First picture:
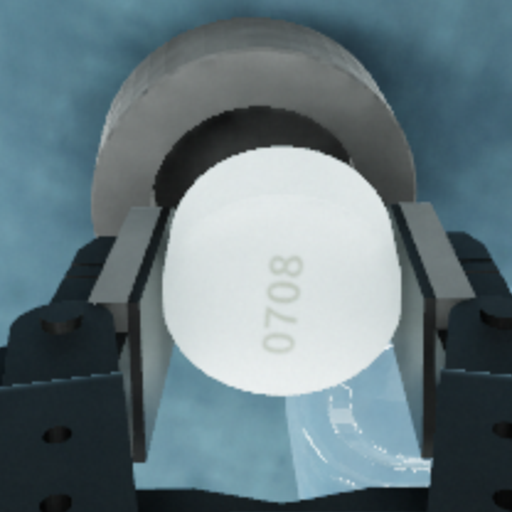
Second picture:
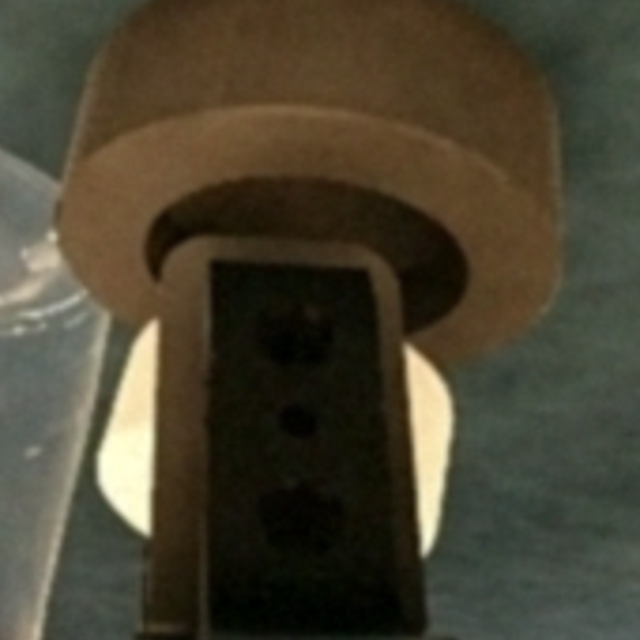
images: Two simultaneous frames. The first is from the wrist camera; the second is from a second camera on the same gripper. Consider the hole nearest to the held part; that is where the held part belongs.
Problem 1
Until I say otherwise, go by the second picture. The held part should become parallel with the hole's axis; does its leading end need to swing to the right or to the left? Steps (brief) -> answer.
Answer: Leading end at [292, 386]
10 mm back along its center line: [274, 465]
If it were straight, that would be at [282, 470]
The difference has a component of 9.1 px to the left
At about 9.4 px/mm, that's 9.1 / 9.4 = 1.0 mm
Its tail end leans asin(1.0 / 10) = 6° that way, so its leading end points to the right
Answer: Left
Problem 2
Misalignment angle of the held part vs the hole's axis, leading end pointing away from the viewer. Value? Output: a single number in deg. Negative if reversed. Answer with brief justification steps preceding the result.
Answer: Leading end at [292, 386]
10 mm back along its center line: [274, 465]
If it were straight, that would be at [282, 470]
The difference has a component of 3.3 px toward the viewer
At about 3.32 px/mm, that's 3.3 / 3.32 = 1.0 mm
Its tail end leans asin(1.0 / 10) = 6° that way, so its leading end points away from the viewer
Answer: 6
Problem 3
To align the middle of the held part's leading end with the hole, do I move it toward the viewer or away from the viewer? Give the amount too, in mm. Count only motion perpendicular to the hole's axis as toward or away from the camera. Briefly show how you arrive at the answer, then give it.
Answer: The second picture: leading end at [292, 386], hole at [305, 271]
The first picture: leading end at [281, 239], hole at [256, 204]
Let g be the gap along the axis, d the offset away from the second picture's camera, and s the offset to the right in the second picture
s ≈ -0.1 mm
In the second picture it looks 12.7 mm out along the axis: 0.86 g + 0.51 d = 12.7
In the first picture it looks 3.1 mm across the axis (right is positive): 1.0 d + 0.04 s = 3.1
Solving: g = 12.9 mm, d = 3.1 mm
Answer: Toward, 3.1 mm
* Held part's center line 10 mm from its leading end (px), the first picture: [281, 277]
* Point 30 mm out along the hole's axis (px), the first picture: [271, 299]
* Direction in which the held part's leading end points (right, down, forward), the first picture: [0.00, -0.37, 0.93]
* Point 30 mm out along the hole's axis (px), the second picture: [277, 524]
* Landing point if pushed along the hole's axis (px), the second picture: [303, 284]
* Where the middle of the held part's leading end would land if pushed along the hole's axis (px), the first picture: [273, 203]
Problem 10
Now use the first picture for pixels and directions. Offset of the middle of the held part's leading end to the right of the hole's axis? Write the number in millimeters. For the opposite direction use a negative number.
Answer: 3.1
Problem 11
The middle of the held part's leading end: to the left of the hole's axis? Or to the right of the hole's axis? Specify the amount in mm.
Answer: Right, 3.1 mm
